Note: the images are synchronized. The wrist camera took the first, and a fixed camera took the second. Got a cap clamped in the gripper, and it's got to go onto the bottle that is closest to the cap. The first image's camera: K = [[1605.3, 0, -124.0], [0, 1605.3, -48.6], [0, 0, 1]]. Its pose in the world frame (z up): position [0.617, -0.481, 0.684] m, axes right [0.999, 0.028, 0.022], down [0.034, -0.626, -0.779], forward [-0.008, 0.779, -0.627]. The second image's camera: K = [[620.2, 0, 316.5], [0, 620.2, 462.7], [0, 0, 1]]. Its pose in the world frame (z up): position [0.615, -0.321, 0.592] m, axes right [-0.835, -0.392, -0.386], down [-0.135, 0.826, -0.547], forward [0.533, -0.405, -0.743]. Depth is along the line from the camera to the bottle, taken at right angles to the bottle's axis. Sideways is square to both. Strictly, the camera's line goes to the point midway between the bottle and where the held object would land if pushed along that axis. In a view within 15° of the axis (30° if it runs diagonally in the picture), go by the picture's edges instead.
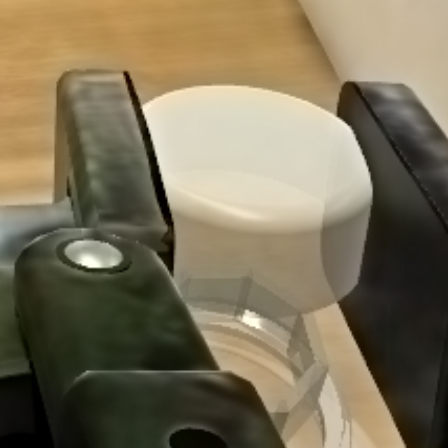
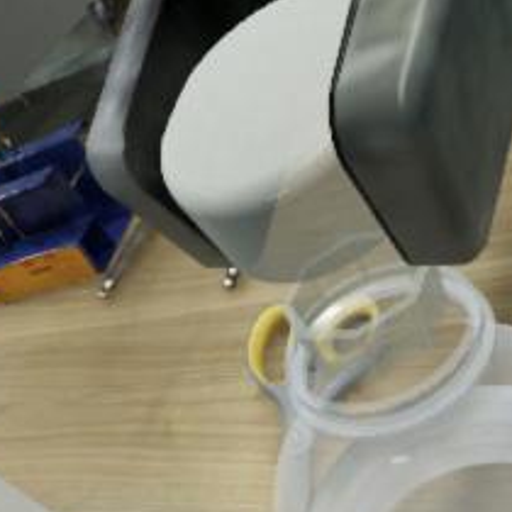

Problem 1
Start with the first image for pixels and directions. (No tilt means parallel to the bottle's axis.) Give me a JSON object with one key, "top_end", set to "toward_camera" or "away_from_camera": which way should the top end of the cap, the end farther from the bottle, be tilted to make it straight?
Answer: {"top_end": "toward_camera"}
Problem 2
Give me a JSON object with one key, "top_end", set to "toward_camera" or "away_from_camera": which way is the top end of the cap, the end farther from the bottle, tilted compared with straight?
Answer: {"top_end": "away_from_camera"}
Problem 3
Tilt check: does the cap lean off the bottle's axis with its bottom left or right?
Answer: Right
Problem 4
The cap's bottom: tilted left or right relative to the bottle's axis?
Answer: Right
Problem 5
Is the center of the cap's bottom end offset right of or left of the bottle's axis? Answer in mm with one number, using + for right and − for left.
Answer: -2.2
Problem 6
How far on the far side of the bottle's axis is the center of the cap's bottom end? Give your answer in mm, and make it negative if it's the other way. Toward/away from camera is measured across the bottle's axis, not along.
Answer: 0.0
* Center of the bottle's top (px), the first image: [233, 336]
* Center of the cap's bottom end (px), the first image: [234, 239]
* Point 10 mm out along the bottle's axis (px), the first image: [249, 275]
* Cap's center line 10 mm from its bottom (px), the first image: [246, 155]
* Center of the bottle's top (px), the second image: [353, 281]
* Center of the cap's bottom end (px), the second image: [320, 178]
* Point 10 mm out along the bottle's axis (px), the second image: [323, 213]
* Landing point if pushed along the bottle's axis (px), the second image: [366, 285]
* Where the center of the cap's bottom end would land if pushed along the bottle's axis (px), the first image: [212, 330]
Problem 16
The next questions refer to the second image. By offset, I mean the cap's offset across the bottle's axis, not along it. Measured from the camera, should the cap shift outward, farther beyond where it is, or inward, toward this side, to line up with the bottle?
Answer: Outward
